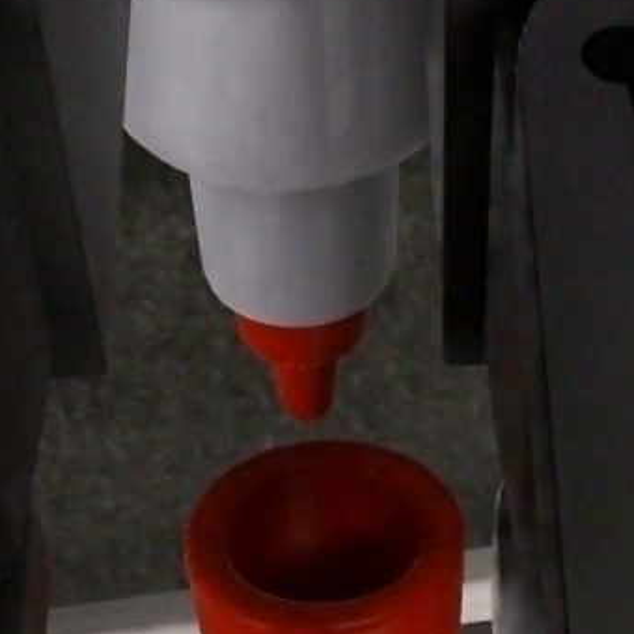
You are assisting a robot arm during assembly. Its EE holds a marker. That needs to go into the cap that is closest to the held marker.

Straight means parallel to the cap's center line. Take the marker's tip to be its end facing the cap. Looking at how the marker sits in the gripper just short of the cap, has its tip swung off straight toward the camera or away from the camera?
Its tip has swung 7° away from the camera.

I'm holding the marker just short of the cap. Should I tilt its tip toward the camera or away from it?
Toward the camera.

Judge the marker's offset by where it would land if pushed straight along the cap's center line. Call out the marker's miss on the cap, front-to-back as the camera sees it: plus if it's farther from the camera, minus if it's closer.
+3 mm

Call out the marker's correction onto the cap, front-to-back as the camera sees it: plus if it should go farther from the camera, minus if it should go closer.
-3 mm

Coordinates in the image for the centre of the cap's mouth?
(323, 524)

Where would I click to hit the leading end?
(308, 424)

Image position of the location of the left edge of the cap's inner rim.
(221, 531)

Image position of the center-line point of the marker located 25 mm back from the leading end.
(288, 68)

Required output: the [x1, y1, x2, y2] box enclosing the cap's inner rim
[222, 457, 425, 596]

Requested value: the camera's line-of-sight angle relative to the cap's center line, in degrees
47°

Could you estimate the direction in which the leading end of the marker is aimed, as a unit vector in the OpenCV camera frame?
[0.04, 0.72, 0.70]

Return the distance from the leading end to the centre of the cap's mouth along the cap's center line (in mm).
5 mm

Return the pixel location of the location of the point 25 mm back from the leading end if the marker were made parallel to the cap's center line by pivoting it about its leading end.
(279, 32)

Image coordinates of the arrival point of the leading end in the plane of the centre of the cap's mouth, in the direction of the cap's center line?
(313, 493)
